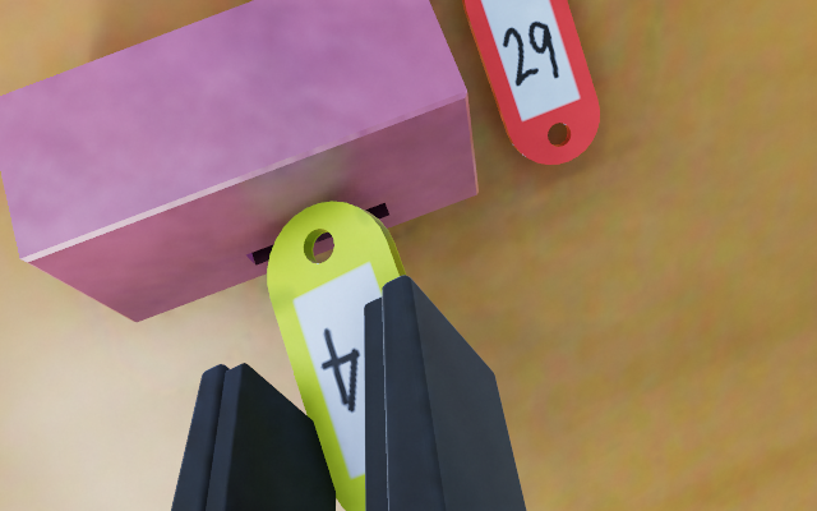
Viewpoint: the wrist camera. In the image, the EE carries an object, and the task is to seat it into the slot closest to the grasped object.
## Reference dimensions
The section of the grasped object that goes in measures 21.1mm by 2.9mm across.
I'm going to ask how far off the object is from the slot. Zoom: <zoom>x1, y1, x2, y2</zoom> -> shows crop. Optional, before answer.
<zoom>160, 110, 470, 420</zoom>
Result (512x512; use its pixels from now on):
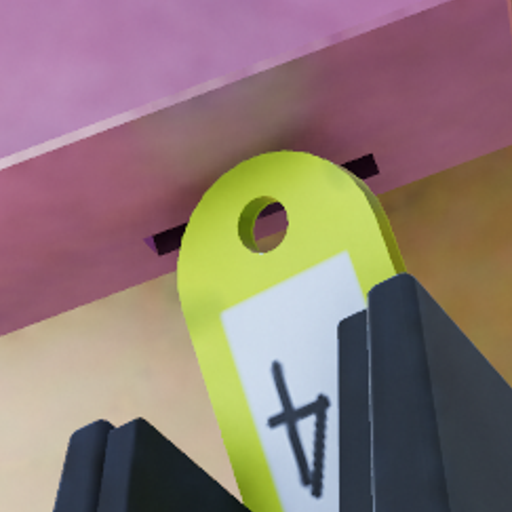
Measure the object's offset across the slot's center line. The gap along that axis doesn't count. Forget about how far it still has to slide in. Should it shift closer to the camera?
No
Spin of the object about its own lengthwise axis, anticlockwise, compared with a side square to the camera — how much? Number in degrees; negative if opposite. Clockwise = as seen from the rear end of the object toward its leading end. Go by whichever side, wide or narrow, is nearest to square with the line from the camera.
25
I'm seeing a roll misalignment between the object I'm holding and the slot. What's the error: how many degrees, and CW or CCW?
19° CCW
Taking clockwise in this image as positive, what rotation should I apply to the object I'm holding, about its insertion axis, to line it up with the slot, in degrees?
+19°
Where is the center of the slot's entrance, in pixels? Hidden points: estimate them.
[263, 205]
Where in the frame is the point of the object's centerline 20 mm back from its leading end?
[316, 362]
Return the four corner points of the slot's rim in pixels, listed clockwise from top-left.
[141, 239], [371, 153], [380, 173], [158, 256]
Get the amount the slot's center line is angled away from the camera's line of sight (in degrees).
68°
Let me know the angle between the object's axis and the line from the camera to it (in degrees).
68°
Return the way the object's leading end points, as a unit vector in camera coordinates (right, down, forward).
[-0.33, -0.90, 0.29]
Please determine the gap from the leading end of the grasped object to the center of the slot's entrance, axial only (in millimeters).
0 mm
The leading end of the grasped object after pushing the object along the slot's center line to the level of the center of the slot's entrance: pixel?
[249, 164]
